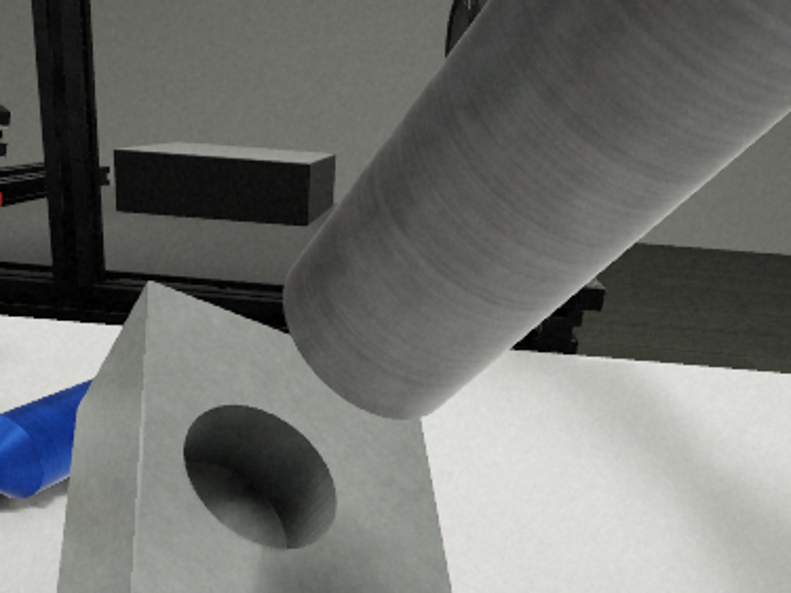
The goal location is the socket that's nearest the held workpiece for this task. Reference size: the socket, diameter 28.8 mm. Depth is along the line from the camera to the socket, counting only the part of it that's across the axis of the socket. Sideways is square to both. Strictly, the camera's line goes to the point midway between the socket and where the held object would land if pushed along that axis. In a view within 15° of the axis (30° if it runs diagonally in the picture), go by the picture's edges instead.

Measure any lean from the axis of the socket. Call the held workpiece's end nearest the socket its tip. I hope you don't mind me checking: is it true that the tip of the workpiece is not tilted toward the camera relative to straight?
Yes
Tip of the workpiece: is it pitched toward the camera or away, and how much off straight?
Away, 9°
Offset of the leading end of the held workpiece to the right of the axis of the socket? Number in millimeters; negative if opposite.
-1.5
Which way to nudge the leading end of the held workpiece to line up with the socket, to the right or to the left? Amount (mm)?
right, 1.5 mm
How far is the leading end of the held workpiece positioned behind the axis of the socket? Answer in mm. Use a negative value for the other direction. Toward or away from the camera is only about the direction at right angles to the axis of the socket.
-2.1
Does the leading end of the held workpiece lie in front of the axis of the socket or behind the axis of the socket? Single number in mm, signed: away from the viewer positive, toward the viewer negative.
-2.1
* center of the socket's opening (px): (263, 474)
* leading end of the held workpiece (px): (368, 336)
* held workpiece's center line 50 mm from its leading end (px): (639, 47)
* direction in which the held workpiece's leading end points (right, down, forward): [-0.51, 0.41, 0.76]
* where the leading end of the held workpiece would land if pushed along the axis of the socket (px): (251, 475)
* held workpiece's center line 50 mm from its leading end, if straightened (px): (639, 16)
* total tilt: 9 degrees
